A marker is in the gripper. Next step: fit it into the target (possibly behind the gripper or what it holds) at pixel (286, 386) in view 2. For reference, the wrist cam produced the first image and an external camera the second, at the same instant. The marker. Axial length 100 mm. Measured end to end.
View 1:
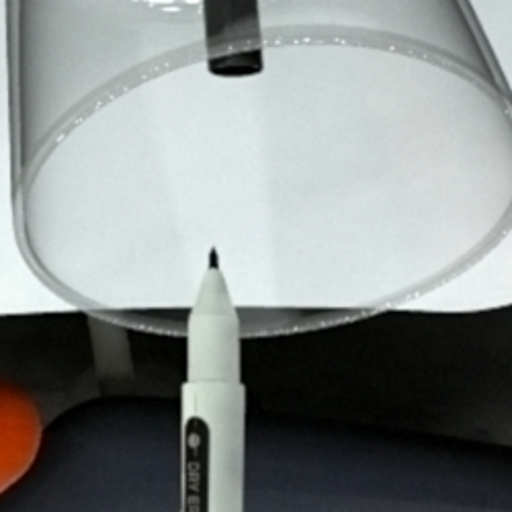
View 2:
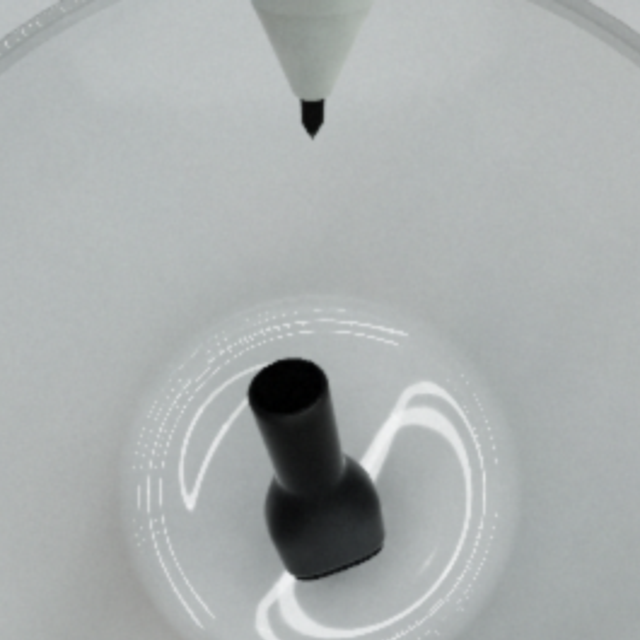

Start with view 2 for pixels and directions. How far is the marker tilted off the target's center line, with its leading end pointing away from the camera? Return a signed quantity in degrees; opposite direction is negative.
11
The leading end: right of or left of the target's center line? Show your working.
Leading end at (312, 140), target at (286, 386)
Gap along the axis ≈ 33.8 mm
Pushed straight in, it lands at (356, 392)
Its miss has a component of 66.3 px right
Scale that way ≈ 8.24 px/mm
Offset = 66.3 / 8.24 = 8.0 mm
Answer: right
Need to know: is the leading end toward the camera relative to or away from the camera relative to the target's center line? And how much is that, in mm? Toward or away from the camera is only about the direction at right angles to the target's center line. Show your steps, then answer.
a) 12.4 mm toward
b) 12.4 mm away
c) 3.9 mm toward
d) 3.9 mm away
View 2: leading end at (312, 140), target at (286, 386)
View 1: leading end at (213, 244), target at (236, 70)
Let g be the gap along the axis, d the offset away from view 2's camera, and s the offset to the right in view 2
s ≈ 8.0 mm
In view 2 it looks 19.8 mm out along the axis: 0.68 g + 0.73 d - 0.05 s = 19.8
In view 1 it looks 31.2 mm out along the axis: 0.97 g + 0.24 d - 0.09 s = 31.2
Solving: g = 33.9 mm, d = -3.9 mm
Answer: c
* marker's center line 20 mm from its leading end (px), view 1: (213, 352)
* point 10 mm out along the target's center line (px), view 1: (240, 121)
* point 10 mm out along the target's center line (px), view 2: (269, 329)
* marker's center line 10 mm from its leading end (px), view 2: (312, 38)
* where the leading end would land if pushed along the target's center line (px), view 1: (200, 64)
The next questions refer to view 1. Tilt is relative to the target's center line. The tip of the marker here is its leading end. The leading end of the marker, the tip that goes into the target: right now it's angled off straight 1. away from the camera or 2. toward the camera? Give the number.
1
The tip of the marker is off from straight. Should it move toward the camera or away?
toward
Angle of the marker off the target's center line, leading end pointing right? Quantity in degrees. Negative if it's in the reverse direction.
3
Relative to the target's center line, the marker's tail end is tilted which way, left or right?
left
